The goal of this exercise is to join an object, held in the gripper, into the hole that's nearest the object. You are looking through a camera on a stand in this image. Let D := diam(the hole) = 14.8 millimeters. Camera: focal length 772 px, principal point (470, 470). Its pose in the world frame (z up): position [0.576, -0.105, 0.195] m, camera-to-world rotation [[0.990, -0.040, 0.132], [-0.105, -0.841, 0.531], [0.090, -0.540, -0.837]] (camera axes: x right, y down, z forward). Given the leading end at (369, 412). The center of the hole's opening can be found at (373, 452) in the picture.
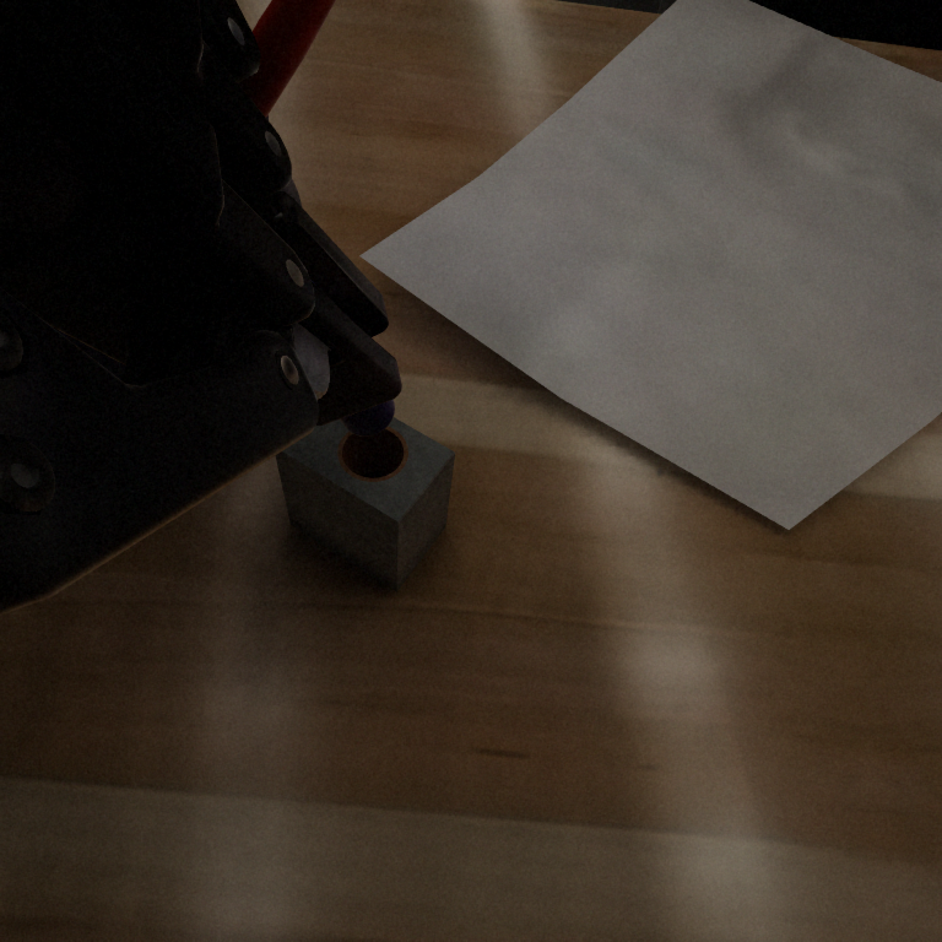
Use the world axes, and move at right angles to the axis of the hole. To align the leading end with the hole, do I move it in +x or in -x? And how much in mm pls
0.6 mm +x
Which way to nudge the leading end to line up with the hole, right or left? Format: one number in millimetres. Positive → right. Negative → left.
0.6
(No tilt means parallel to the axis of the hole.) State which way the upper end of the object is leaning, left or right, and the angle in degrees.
Left, 17.1 degrees
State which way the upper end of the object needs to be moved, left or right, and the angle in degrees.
Right, 17.1 degrees
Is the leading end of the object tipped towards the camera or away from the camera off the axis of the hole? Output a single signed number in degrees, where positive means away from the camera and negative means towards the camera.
10.2
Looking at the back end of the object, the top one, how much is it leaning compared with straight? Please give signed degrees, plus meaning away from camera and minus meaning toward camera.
-10.2°
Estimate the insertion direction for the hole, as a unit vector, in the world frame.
[0.00, 0.00, -1.00]
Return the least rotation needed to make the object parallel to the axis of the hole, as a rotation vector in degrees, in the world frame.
[-10, 17, 0]
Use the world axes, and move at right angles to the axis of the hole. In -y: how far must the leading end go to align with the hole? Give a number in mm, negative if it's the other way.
0.1
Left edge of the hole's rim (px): (342, 452)
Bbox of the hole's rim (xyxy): [342, 427, 403, 477]
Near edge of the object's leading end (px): (371, 437)
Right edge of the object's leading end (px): (395, 408)
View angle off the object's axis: 31.5 degrees
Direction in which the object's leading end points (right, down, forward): [0.19, 0.36, 0.91]
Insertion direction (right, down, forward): [-0.09, 0.54, 0.84]
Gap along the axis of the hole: 15.8 mm
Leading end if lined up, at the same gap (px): (371, 412)
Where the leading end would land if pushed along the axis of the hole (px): (370, 451)
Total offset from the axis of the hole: 0.6 mm
